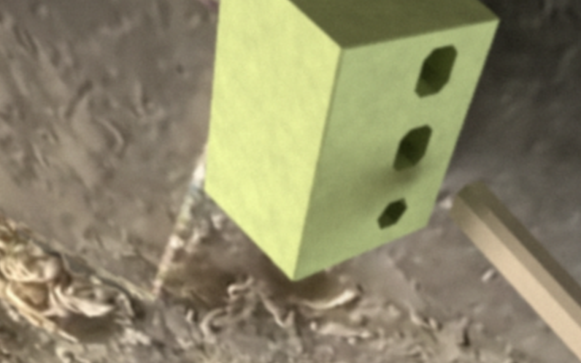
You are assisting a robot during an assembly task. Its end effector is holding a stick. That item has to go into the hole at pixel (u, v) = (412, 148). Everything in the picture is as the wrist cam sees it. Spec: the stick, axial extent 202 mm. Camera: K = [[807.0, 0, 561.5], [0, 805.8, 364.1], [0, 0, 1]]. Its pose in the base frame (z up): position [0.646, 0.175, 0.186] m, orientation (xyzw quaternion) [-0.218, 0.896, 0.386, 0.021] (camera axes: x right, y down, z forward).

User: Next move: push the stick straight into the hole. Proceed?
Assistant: No. Tilt the stick's tail end 4° toward the top of the picture and 2° to the far side, pivoting on its leading end. Shift the stick 0.0089 m to the near side. Then slide it straight in.

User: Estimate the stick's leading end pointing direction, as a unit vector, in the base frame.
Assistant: [0.85, -0.02, -0.53]

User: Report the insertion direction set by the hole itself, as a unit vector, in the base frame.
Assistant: [0.89, 0.00, -0.46]

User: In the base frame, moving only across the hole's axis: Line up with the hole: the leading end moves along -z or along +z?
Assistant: +z

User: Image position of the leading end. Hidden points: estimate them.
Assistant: (466, 199)

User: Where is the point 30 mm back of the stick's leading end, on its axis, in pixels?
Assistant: (553, 294)

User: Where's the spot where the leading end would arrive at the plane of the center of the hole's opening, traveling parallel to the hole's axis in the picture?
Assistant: (426, 163)
